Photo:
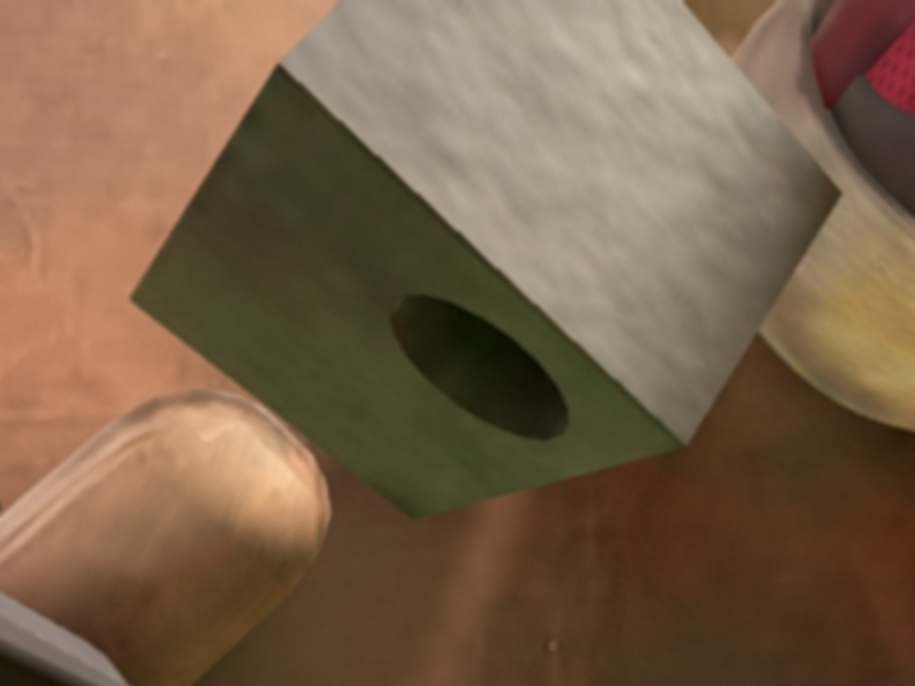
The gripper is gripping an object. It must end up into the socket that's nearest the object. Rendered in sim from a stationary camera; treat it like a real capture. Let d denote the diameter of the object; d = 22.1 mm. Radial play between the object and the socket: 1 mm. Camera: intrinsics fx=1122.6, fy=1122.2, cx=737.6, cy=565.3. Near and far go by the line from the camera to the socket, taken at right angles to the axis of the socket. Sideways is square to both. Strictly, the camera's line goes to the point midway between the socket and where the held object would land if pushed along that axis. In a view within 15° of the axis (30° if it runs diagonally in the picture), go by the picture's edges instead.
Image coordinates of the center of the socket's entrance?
(479, 371)
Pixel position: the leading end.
(286, 433)
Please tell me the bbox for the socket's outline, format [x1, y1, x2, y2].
[389, 294, 568, 440]
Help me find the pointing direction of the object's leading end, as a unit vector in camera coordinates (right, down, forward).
[0.66, -0.71, 0.25]
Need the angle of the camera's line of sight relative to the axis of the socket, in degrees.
65
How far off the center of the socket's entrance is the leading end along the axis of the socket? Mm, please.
22.6 mm
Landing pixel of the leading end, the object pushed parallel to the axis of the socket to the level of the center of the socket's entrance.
(416, 273)
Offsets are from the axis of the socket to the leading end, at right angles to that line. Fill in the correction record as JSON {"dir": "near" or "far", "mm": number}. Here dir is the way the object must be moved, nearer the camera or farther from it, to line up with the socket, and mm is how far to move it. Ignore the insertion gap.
{"dir": "far", "mm": 10.0}
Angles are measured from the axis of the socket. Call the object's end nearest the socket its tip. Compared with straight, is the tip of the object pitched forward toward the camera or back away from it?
The tip is pitched forward toward the camera.
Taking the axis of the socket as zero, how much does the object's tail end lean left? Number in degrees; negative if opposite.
9
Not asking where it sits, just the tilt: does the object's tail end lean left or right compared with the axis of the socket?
left
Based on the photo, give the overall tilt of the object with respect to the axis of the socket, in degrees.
15
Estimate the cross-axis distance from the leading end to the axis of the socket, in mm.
15.3
